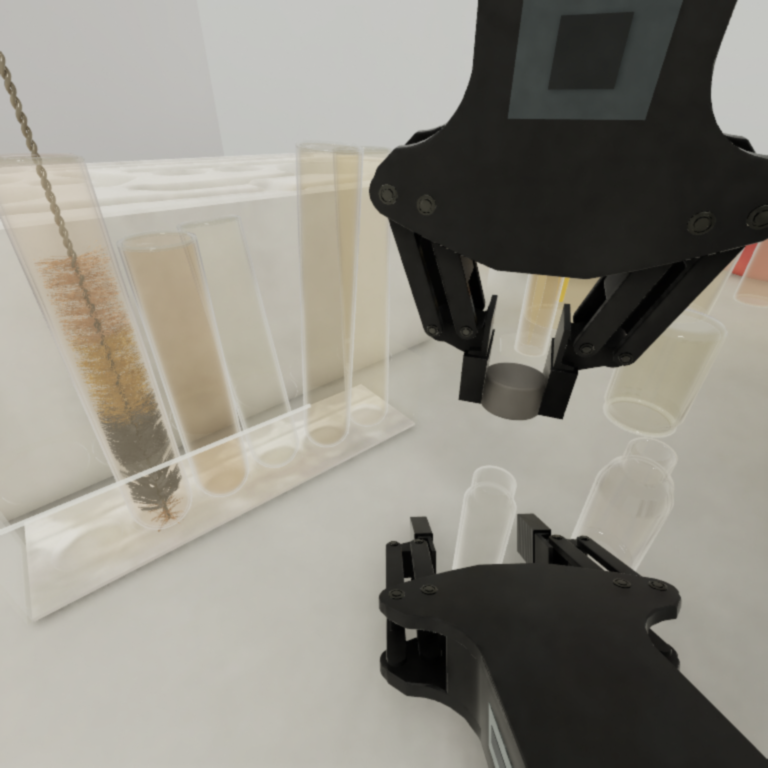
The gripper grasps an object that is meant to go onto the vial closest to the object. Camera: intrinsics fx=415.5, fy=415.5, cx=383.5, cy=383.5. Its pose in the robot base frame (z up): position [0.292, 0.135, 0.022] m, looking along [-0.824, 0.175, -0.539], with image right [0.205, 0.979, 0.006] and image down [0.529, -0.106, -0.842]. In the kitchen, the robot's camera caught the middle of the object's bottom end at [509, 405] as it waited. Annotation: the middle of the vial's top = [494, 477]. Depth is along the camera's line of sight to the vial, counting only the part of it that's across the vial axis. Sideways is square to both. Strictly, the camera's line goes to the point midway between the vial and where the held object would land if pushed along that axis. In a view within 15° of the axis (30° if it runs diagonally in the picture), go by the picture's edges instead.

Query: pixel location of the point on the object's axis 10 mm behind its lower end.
[515, 380]
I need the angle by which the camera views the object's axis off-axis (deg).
61°
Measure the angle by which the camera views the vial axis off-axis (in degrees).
47°
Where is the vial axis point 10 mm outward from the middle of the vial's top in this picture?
[499, 457]
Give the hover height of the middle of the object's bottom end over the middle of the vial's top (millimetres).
30 mm
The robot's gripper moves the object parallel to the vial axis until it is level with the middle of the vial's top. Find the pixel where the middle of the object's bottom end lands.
[496, 467]
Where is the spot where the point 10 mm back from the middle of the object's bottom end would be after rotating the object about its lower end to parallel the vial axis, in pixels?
[514, 381]
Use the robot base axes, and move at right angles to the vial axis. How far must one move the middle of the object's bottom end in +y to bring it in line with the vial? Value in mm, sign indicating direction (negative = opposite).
-3
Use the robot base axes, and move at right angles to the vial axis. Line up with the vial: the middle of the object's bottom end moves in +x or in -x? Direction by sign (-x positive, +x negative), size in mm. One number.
-5
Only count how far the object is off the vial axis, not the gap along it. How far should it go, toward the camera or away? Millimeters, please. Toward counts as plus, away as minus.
+6 mm
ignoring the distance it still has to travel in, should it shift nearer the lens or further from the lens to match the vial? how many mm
nearer the lens, 6 mm
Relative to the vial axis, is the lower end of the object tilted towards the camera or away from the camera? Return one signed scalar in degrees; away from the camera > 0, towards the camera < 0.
-5
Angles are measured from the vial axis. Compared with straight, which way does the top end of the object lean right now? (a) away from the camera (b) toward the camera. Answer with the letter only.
a
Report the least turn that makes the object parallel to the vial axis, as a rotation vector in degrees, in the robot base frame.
[3, 4, 0]
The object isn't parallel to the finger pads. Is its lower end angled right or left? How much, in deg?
0°
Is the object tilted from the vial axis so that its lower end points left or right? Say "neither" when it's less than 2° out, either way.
neither
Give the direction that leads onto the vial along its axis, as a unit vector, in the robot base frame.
[0.00, 0.00, -1.00]
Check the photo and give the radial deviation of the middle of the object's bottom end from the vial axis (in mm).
6 mm
